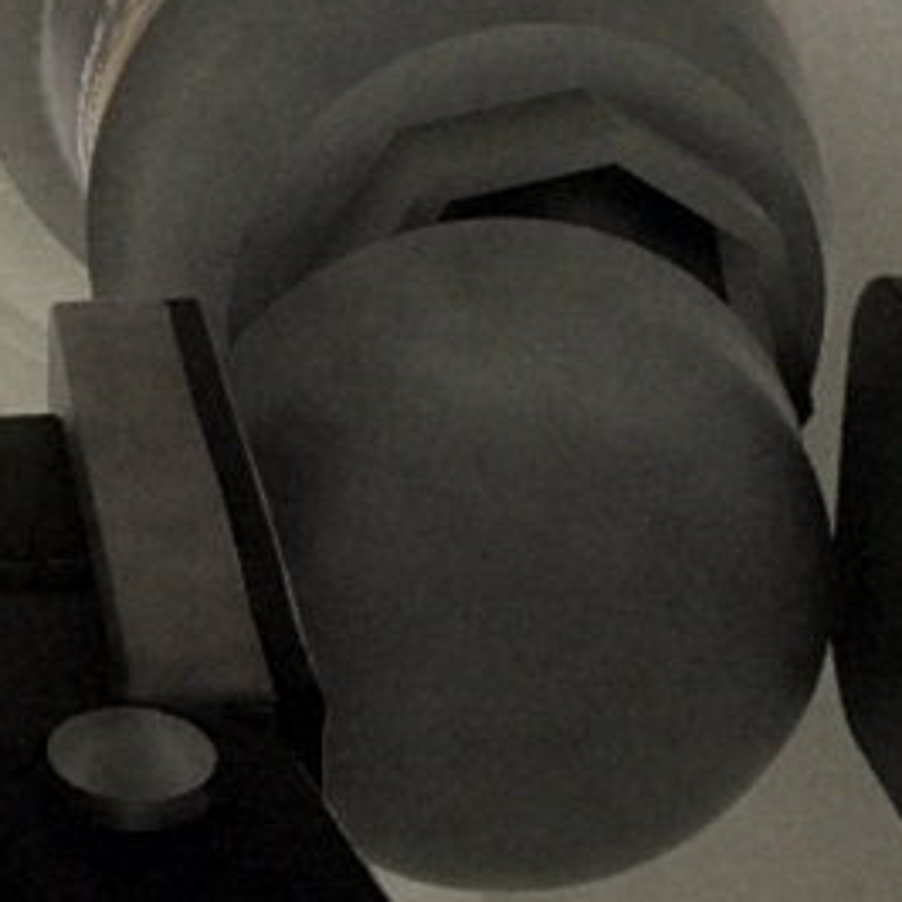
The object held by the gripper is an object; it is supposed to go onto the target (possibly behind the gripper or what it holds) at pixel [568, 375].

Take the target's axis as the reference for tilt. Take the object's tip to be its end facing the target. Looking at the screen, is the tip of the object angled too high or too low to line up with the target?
Too high
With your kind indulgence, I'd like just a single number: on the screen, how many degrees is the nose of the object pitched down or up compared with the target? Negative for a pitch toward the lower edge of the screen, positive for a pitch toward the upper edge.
+3°
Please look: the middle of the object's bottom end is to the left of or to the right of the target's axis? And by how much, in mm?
left, 5.3 mm
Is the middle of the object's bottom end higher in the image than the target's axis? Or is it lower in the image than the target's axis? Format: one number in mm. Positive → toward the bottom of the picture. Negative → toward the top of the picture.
4.7
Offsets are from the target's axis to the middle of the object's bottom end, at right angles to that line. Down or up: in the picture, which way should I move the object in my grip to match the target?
up
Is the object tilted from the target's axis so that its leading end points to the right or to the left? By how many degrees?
right, 1 degree
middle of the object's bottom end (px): (486, 527)
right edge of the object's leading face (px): (809, 521)
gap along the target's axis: 6.5 mm
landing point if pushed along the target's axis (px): (454, 472)
